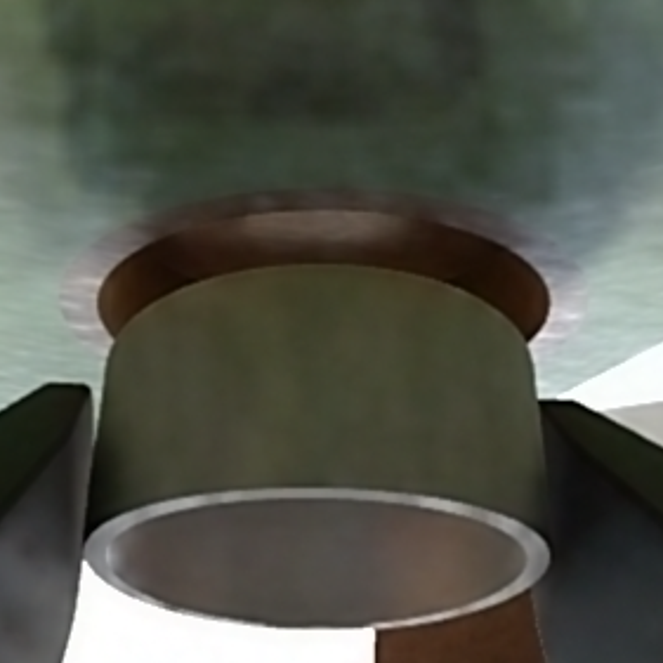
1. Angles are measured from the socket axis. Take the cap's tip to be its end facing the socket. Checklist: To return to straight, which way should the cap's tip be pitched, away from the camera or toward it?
The tip should be pitched 5° toward the camera.
